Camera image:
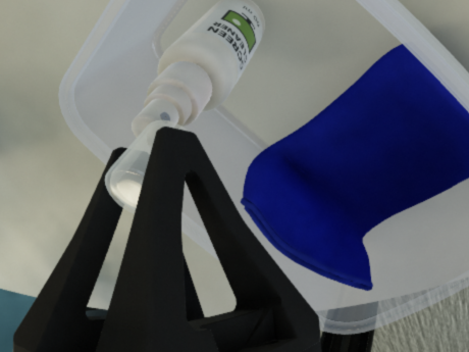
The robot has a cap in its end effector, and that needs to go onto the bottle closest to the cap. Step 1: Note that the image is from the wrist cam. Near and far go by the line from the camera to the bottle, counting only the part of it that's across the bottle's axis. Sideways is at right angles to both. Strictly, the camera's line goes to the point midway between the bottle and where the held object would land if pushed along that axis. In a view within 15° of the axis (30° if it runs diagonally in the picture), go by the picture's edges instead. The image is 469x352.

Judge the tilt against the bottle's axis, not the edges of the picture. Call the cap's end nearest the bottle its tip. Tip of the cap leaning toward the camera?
Yes
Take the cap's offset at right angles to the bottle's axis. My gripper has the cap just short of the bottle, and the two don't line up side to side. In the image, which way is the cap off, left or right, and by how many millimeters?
Right, 9.8 mm
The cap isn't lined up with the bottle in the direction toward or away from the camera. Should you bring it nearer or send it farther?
Farther
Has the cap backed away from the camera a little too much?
No
